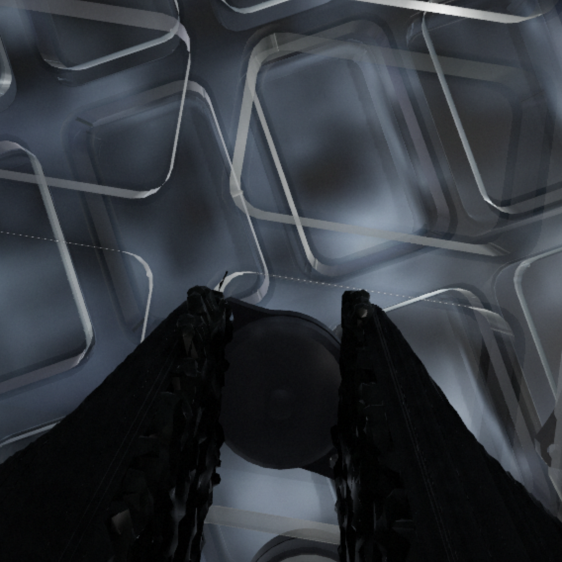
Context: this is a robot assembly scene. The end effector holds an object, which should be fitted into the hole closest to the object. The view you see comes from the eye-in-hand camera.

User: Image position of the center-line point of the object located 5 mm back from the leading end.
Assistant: (280, 395)
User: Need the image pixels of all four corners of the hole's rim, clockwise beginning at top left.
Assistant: (212, 264), (524, 313), (497, 518), (180, 466)
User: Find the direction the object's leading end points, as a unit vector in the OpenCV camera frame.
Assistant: [0.02, 0.03, 1.00]
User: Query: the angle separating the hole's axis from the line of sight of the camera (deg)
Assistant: 14 degrees
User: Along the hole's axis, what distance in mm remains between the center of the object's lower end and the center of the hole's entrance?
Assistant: Hard to tell from nearly end-on: about 0 to 10 mm. A side view would settle it.
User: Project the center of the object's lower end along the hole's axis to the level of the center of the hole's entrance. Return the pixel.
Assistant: (281, 380)
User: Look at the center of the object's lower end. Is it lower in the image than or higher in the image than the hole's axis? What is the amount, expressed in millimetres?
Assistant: higher, 1.1 mm
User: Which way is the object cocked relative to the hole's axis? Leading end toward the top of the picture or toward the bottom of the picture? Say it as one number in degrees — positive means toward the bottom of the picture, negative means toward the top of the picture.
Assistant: -3
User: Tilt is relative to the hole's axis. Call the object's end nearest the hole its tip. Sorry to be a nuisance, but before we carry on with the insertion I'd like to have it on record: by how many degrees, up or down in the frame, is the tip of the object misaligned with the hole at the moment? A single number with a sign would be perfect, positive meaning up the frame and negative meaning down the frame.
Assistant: +3°
